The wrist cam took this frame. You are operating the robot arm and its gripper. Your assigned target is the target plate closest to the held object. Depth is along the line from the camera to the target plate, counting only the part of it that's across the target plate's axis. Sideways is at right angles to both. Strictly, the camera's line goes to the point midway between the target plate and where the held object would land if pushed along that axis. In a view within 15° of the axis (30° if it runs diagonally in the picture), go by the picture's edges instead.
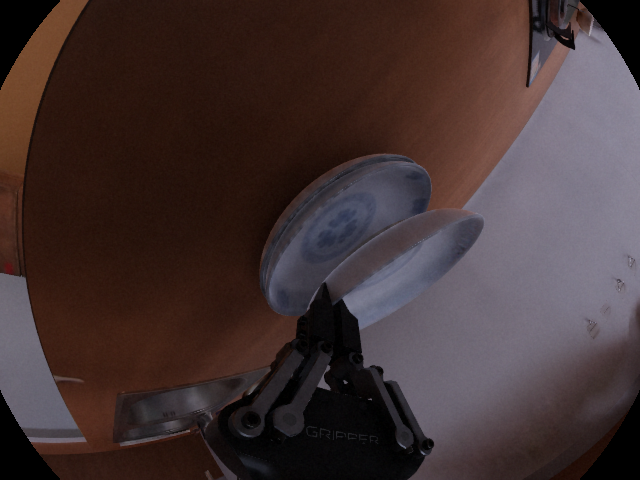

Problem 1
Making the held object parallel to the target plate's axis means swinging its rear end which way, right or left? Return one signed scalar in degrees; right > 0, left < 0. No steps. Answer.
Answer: +7.7
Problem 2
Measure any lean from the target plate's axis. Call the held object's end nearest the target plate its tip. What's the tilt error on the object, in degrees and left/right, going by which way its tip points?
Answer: 7.7° right
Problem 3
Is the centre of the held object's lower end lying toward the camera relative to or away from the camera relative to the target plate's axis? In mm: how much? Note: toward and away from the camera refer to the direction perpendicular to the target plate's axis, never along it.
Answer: Hard to tell from this view: probably between 7 mm away and 19 mm away. A closer look or another angle would help.
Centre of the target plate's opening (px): (360, 253)
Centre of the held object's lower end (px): (380, 259)
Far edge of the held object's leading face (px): (390, 272)
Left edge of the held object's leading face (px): (331, 292)
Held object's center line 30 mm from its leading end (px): (396, 283)
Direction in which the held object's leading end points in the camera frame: [-0.43, -0.75, 0.51]
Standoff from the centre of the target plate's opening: 15 mm
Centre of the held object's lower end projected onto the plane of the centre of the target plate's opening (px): (371, 249)
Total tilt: 7.8°
